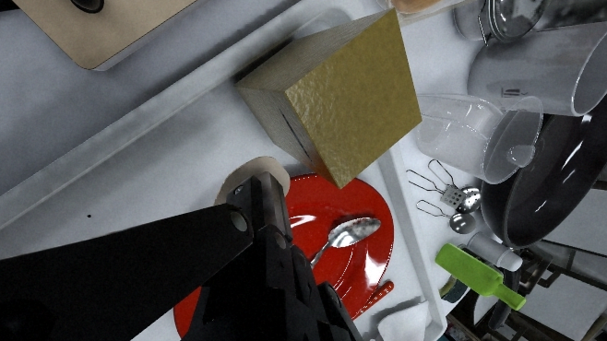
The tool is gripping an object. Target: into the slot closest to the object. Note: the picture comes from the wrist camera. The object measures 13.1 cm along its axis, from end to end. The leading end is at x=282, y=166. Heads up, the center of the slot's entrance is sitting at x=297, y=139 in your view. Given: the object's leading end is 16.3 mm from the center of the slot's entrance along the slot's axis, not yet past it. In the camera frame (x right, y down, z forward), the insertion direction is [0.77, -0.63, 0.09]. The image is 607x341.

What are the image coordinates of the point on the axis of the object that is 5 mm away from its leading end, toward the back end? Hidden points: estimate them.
x=274, y=173
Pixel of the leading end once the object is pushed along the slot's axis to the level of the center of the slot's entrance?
x=307, y=146
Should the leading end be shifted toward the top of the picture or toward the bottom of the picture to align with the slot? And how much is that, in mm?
up, 5.8 mm
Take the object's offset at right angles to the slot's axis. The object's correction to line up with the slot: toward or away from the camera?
Away
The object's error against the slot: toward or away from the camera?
Toward
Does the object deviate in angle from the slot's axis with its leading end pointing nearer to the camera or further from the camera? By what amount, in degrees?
0 degrees
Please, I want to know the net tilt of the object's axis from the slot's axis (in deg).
4 degrees
